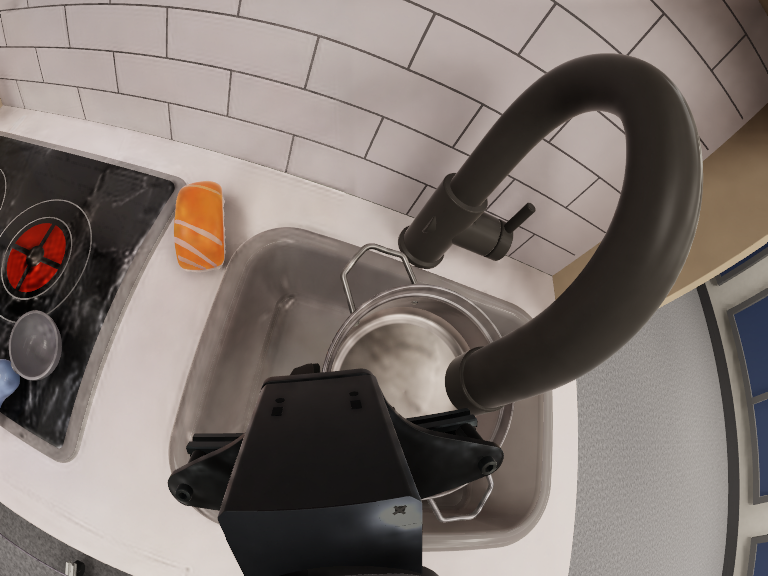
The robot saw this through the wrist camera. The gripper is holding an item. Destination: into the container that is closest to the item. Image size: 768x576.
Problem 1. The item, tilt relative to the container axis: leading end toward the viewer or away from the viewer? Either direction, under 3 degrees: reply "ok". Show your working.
Leading end at (404, 391)
30 mm back along its center line: (431, 392)
If it were straight, that would be at (431, 379)
The difference has a component of 4.4 px toward the viewer
At about 1.93 px/mm, that's 4.4 / 1.93 = 2.3 mm
Its back end leans asin(2.3 / 30) = 4° that way, so its leading end points away from the viewer
Answer: away
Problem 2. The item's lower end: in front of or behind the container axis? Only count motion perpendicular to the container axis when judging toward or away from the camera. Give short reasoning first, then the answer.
Leading end at (404, 391), container at (408, 396)
Gap along the axis ≈ 18.5 mm
Pushed straight in, it lands at (390, 397)
Its miss has a component of 16.8 px toward the viewer
Scale that way ≈ 1.57 px/mm
Offset = 16.8 / 1.57 = 10.7 mm
Answer: in front
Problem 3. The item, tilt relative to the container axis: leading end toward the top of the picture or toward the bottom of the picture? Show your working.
Leading end at (404, 391)
30 mm back along its center line: (431, 392)
If it were straight, that would be at (431, 379)
The difference has a component of 12.3 px toward the bottom of the picture
At about 2.2 px/mm, that's 12.3 / 2.2 = 5.6 mm
Its back end leans asin(5.6 / 30) = 11° that way, so its leading end points toward the top of the picture
Answer: up
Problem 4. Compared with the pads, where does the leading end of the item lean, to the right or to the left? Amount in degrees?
left, 13 degrees
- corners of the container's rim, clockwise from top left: (261, 226), (542, 320), (540, 529), (175, 493)
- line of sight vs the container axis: 27 degrees
